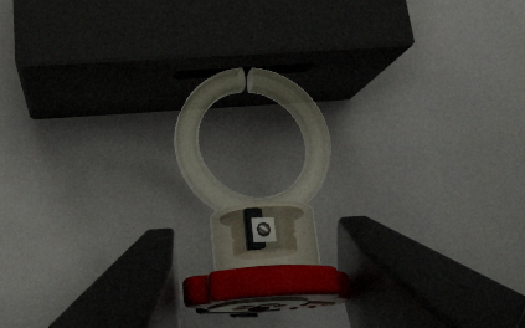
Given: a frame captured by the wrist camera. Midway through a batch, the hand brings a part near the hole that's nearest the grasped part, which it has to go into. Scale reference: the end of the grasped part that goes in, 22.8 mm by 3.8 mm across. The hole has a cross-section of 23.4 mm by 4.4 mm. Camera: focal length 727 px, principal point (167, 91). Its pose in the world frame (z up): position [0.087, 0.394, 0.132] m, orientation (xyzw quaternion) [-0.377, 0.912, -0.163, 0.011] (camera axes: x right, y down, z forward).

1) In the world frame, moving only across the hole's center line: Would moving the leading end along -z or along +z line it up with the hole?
-z

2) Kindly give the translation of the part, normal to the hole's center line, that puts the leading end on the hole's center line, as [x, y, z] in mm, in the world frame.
[-1.5, -1.8, -9.5]

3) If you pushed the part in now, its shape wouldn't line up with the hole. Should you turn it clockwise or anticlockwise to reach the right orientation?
Turn it anticlockwise.

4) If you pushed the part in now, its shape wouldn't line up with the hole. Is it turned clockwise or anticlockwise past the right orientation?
It's turned clockwise past it.

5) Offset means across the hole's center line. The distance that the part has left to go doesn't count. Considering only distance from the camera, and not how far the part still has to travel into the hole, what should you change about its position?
Move it farther from the camera

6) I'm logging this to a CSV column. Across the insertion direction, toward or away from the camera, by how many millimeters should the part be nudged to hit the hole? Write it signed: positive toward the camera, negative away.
-9.8

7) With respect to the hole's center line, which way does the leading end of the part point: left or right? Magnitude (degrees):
Right, 1 deg

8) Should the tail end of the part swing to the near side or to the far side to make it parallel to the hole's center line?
Far side

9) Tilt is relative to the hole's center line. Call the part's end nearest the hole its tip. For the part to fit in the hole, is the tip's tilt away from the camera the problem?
Yes

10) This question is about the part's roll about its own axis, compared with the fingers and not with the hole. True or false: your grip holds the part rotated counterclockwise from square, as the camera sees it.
False

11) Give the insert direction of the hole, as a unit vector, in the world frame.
[0.76, -0.65, 0.00]

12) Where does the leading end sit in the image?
(244, 70)

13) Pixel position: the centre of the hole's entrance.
(244, 71)

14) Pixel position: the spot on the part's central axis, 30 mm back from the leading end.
(267, 274)

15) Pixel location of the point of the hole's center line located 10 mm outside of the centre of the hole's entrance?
(252, 130)

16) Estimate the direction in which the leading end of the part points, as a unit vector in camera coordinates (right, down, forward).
[-0.07, -0.93, 0.36]

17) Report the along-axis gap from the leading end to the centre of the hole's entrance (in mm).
3.1 mm

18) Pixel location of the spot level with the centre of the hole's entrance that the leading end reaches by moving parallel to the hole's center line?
(242, 51)
